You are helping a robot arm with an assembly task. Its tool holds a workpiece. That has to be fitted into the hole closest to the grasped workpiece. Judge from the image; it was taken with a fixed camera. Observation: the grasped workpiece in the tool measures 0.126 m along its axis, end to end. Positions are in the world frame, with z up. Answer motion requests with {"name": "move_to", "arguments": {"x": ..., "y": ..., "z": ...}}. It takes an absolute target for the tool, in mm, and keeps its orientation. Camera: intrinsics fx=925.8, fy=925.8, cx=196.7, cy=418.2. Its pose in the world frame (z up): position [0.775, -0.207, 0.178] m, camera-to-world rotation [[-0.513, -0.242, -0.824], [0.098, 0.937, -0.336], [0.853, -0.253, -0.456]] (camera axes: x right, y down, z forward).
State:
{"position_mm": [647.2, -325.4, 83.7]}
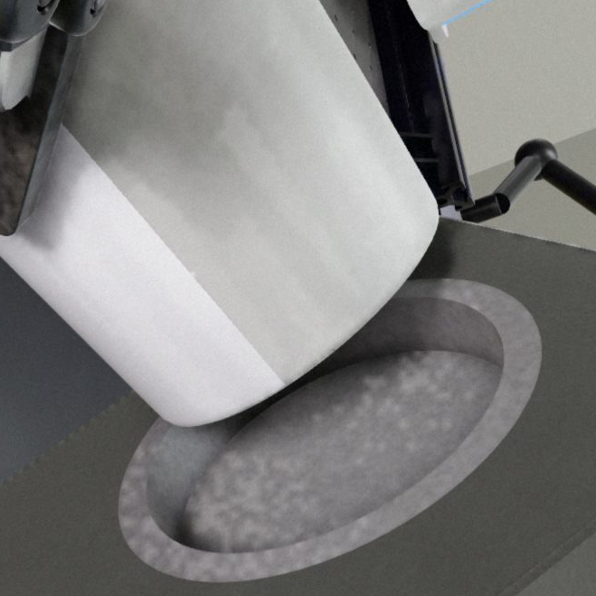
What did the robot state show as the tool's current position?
[647.2, -325.4, 83.7]

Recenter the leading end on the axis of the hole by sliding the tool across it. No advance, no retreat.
{"name": "move_to", "arguments": {"x": 661.8, "y": -305.3, "z": 87.0}}

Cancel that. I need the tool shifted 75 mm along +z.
{"name": "move_to", "arguments": {"x": 647.2, "y": -325.4, "z": 158.7}}
